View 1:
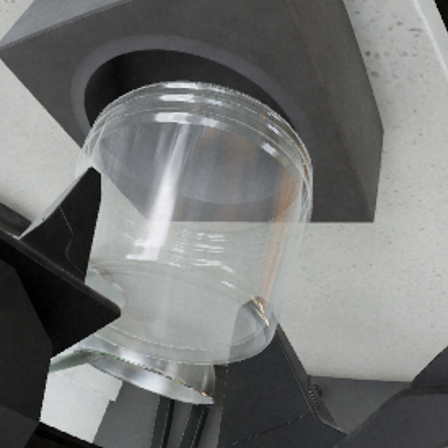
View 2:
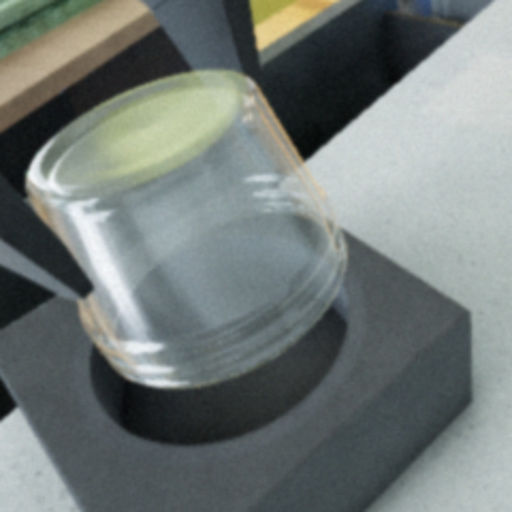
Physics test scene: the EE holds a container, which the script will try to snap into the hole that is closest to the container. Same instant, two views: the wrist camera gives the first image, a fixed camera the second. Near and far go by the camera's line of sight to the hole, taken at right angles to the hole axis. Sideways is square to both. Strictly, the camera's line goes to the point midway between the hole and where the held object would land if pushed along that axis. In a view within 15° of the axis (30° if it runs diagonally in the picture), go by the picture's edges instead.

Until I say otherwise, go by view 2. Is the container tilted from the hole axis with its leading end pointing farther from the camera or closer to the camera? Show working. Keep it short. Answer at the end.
If it were straight, the container would be seen about 46° from end-on
It's seen about 54° from end-on
Its back end leans 54 - 46 = 8° farther from the camera, so its leading end points closer to the camera
Answer: closer

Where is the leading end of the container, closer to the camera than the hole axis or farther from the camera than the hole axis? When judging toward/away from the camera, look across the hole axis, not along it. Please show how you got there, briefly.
View 2: leading end at [227, 287], hole at [220, 324]
View 1: leading end at [199, 168], hole at [187, 138]
Let g be the gap along the axis, d the offset away from view 2's camera, and s the offset to the right in view 2
s ≈ 6.4 mm
In view 2 it looks 10.1 mm out along the axis: 0.68 g + 0.73 d - 0.02 s = 10.1
In view 1 it looks 8.7 mm out along the axis: 0.81 g - 0.24 d + 0.54 s = 8.7
Solving: g = 8.3 mm, d = 6.3 mm
Answer: farther

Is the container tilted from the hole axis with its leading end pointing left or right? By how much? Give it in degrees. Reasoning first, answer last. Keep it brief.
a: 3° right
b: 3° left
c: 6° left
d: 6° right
Leading end at [227, 287]
50 mm back along its center line: [161, 164]
If it were straight, that would be at [183, 168]
The difference has a component of 19.1 px left
At about 3.61 px/mm, that's 19.1 / 3.61 = 5.3 mm
Its back end leans asin(5.3 / 50) = 6° that way, so its leading end points right
Answer: d
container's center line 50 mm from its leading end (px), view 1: [169, 285]
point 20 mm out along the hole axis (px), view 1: [169, 180]
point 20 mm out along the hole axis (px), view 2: [203, 283]
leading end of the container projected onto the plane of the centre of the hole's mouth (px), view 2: [233, 304]
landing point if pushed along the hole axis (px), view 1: [205, 151]

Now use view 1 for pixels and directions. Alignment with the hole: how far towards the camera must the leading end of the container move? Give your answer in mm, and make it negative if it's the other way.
+3.6

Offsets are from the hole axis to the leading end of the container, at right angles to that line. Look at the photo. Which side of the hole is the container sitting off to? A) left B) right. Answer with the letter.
B

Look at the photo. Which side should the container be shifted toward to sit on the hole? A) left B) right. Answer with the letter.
A
